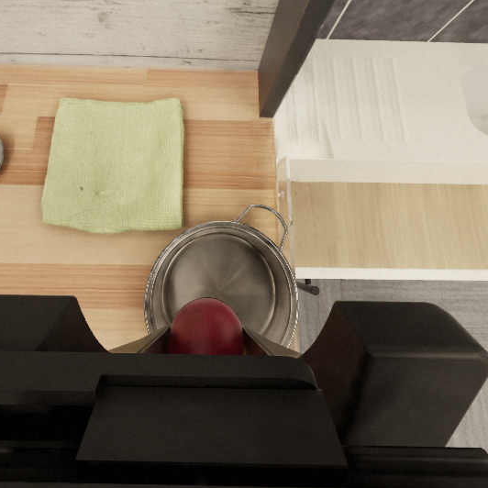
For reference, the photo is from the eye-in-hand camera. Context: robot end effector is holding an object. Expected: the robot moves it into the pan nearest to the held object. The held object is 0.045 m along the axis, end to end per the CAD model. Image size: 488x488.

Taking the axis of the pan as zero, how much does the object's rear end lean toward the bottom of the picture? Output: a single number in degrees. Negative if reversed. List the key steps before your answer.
Leading end at x=205, y=333
10 mm back along its center line: x=205, y=344
If it were straight, that would be at x=205, y=339
The difference has a component of 5.1 px toward the bottom of the picture
At about 2.06 px/mm, that's 5.1 / 2.06 = 2.5 mm
Its rear end leans asin(2.5 / 10) = 14° that way, so its leading end points toward the top of the picture
So: 14
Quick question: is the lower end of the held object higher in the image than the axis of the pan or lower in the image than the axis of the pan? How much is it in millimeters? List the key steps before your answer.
Leading end at x=205, y=333, pan at x=222, y=299
Gap along the axis ≈ 11.5 mm
Pushed straight in, it lands at x=205, y=328
Its miss has a component of 28.9 px toward the bottom of the picture
Scale that way ≈ 1.74 px/mm
Offset = 28.9 / 1.74 = 16.6 mm
So: lower, 16.6 mm
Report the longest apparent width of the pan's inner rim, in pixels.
163 px
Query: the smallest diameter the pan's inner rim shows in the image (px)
150 px
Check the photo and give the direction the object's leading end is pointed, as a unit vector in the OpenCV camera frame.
[0.00, -0.01, 1.00]
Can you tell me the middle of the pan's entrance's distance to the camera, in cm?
18.7 cm
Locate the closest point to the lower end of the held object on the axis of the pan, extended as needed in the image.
x=223, y=302
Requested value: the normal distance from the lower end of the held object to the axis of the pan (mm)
19.6 mm
